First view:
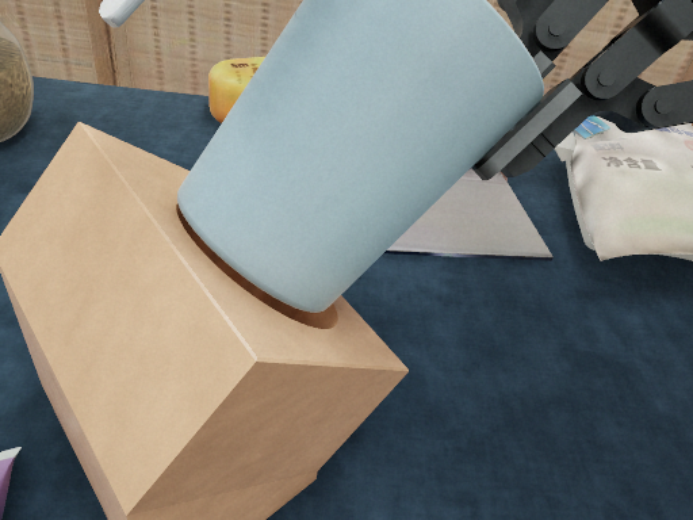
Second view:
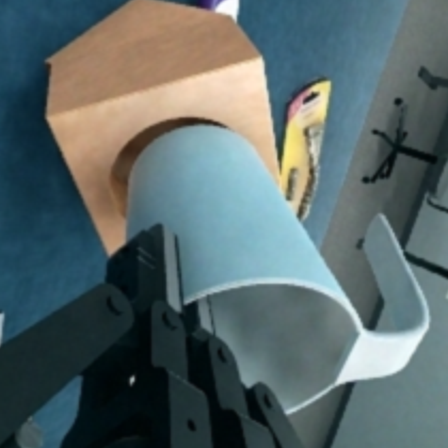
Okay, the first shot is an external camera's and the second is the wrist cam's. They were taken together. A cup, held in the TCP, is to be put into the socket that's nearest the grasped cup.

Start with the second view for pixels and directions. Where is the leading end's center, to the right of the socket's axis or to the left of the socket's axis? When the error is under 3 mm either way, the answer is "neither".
Right

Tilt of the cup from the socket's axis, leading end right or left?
Right

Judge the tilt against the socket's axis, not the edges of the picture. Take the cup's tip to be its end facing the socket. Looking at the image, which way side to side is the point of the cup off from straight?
Right
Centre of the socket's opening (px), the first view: (261,260)
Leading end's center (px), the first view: (252,252)
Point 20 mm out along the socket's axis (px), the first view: (295,218)
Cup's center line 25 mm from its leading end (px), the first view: (297,197)
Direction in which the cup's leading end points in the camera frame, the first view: [-0.65, 0.75, 0.16]
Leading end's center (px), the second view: (195,180)
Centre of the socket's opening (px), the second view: (182,180)
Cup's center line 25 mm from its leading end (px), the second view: (204,213)
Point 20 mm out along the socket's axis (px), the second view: (190,206)
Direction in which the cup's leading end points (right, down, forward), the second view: [-0.17, -0.56, 0.81]
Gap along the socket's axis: 1.7 mm
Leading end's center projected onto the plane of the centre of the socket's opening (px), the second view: (195,178)
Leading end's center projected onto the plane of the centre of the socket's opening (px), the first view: (249,255)

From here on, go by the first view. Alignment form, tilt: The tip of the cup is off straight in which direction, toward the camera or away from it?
The tip is off straight by 2° toward the camera.
